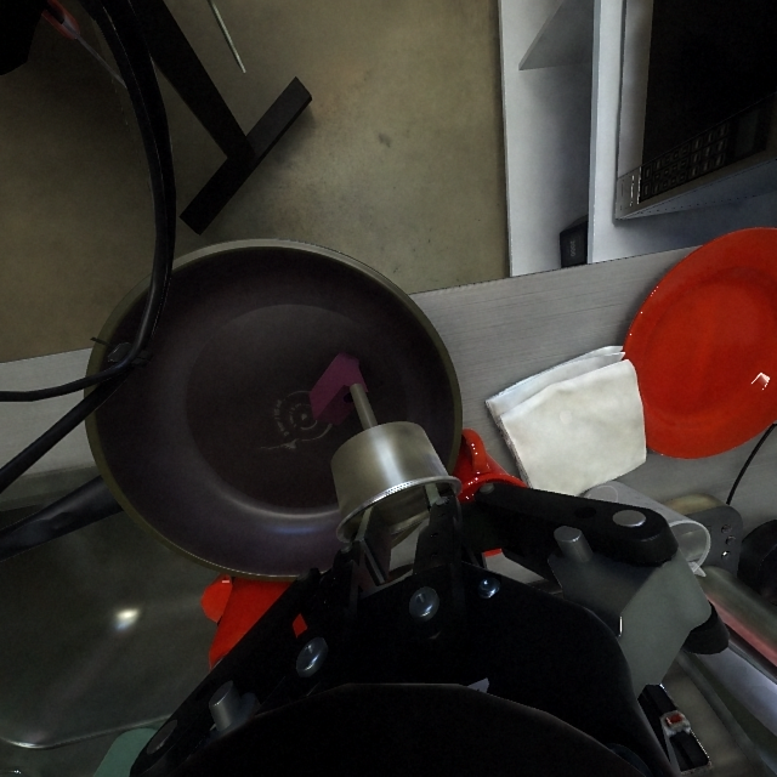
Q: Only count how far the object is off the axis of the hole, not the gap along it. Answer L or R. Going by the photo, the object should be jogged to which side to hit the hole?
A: L

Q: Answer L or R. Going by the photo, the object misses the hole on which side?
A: R

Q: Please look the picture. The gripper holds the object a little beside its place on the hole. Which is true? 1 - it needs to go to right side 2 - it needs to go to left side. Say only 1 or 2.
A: 2

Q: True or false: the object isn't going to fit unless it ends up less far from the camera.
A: False

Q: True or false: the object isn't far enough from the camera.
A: True

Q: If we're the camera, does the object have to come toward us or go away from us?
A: away from us
